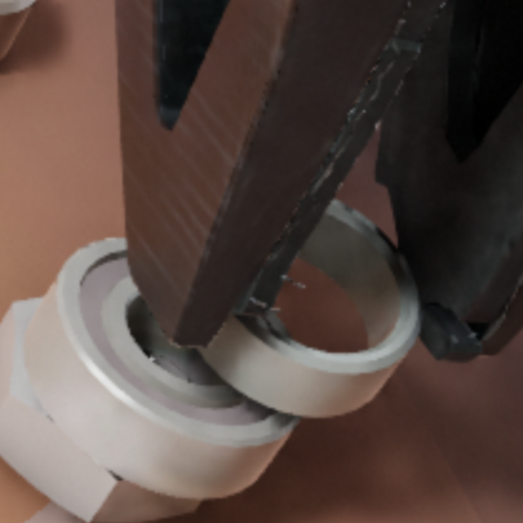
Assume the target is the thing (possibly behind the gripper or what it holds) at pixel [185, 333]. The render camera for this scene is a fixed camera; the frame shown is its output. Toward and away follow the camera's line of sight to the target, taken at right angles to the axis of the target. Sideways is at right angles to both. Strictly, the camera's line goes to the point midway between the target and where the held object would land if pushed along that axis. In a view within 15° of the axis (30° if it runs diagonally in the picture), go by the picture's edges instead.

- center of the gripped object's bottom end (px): (281, 326)
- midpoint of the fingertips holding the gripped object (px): (314, 299)
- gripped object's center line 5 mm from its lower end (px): (307, 288)
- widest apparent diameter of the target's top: 282 px
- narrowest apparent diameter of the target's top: 167 px
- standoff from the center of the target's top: 0.0027 m
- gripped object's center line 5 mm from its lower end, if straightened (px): (310, 282)
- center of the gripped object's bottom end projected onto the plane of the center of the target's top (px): (266, 349)
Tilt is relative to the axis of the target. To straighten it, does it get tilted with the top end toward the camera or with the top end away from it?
Top away
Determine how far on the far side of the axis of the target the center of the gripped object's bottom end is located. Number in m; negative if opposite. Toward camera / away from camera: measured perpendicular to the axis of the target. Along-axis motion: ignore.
0.0040
